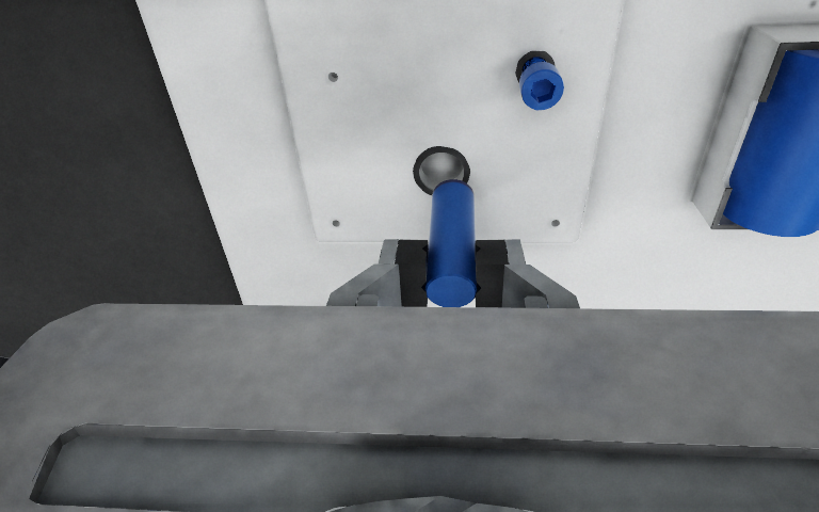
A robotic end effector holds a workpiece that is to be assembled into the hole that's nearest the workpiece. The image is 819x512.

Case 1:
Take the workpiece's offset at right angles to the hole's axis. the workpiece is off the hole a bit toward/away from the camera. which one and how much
away, 7.1 mm

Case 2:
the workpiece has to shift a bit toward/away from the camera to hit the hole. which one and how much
toward, 7.1 mm

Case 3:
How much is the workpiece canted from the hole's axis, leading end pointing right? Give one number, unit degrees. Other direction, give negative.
0

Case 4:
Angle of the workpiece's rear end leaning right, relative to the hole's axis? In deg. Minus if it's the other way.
0

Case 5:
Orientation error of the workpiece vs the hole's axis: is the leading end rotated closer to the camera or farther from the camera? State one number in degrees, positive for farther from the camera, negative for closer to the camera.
-5

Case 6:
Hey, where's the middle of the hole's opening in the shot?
(441, 172)

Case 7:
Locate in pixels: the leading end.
(453, 195)

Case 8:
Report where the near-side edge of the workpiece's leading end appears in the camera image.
(454, 178)

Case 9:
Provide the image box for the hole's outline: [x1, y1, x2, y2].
[419, 152, 463, 192]

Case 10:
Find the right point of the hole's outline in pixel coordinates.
(464, 173)

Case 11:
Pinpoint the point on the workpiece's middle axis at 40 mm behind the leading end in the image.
(451, 269)

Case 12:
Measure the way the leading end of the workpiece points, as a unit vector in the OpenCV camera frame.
[0.08, -0.68, 0.73]

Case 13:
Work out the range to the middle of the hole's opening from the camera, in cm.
19.6 cm

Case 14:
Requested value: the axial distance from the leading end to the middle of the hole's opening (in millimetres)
5.0 mm

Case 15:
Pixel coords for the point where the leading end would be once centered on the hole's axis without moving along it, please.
(441, 179)

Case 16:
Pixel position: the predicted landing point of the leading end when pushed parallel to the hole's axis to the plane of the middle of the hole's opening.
(453, 189)

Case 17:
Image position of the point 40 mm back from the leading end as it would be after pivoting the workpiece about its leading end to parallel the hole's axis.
(451, 260)
